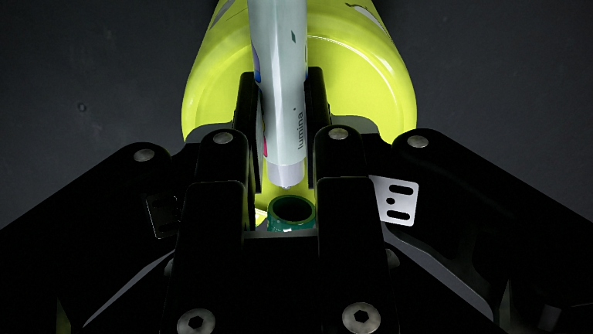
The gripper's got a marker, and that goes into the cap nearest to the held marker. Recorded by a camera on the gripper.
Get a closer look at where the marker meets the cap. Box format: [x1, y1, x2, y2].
[180, 40, 370, 230]
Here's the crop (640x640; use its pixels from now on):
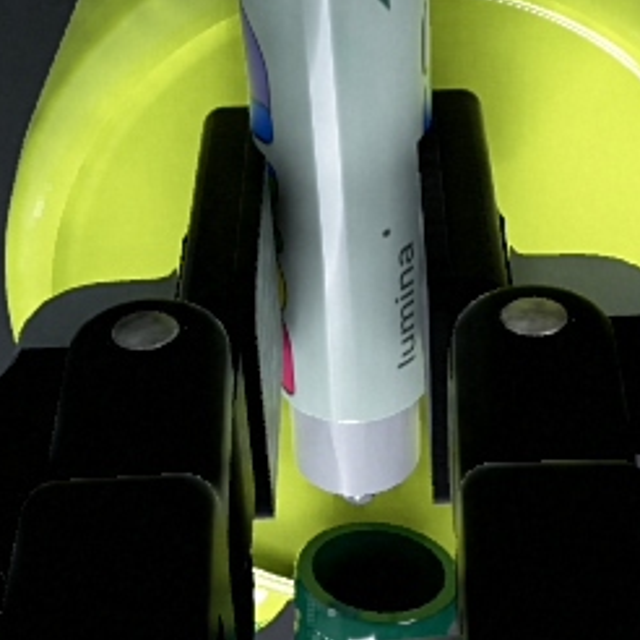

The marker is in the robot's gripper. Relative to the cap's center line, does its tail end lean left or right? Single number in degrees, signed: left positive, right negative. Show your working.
Leading end at [359, 498]
50 mm back along its center line: [337, 111]
If it were straight, that would be at [411, 63]
The difference has a component of 65.0 px left
At about 10.89 px/mm, that's 65.0 / 10.89 = 6.0 mm
Its tail end leans asin(6.0 / 50) = 7° that way, so its leading end points right
Answer: 7

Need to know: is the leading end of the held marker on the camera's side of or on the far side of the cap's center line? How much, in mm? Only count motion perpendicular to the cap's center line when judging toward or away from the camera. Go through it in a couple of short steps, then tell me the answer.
Leading end at [359, 498], cap at [378, 570]
Gap along the axis ≈ 7.3 mm
Pushed straight in, it lands at [352, 551]
Its miss has a component of 14.7 px away from the camera
Scale that way ≈ 5.43 px/mm
Offset = 14.7 / 5.43 = 2.7 mm
Answer: 2.7 mm to the far side

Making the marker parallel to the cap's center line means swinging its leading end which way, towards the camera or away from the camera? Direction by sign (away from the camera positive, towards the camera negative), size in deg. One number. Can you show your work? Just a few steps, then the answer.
If it were straight, the marker would be seen about 55° from end-on
It's seen about 44° from end-on
Its tail end leans 55 - 44 = 11° towards the camera, so its leading end points away from the camera
Answer: -11
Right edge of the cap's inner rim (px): [446, 578]
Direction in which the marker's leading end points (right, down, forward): [0.02, 0.72, 0.69]
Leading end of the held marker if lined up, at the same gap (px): [385, 516]
